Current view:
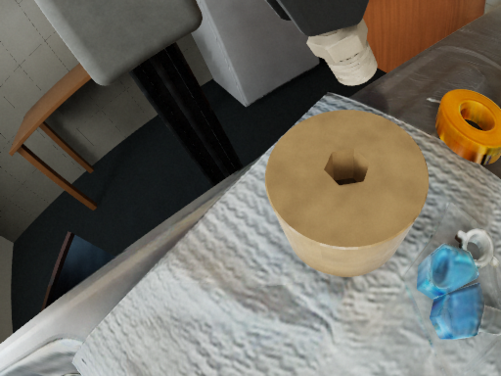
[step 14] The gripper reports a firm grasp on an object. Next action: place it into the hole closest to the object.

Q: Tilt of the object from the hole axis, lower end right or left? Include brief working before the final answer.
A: Lower end at (356,70)
10 mm back along its center line: (343,46)
If it were straight, that would be at (355,40)
The difference has a component of 11.7 px left
At about 3.61 px/mm, that's 11.7 / 3.61 = 3.2 mm
Its top leans asin(3.2 / 10) = 19° that way, so its lower end points right
Answer: Right
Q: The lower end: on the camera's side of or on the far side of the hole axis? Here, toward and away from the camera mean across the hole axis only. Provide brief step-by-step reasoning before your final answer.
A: Lower end at (356,70), hole at (347,166)
Gap along the axis ≈ 33.9 mm
Pushed straight in, it lands at (356,144)
Its miss has a component of 22.3 px away from the camera
Scale that way ≈ 2.07 px/mm
Offset = 22.3 / 2.07 = 10.8 mm
Answer: Far side
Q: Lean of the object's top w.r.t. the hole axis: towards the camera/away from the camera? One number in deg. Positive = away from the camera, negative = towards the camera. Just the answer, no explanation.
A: -11
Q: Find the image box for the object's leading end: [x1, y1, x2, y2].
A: [336, 54, 377, 87]
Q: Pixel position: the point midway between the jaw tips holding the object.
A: (318,21)
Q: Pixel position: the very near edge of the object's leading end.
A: (359,86)
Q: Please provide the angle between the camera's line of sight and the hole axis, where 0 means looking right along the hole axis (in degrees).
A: 36°
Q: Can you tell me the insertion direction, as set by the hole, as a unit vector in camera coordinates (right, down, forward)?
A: [0.30, 0.52, 0.80]
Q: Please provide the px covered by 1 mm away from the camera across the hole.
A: 2.2
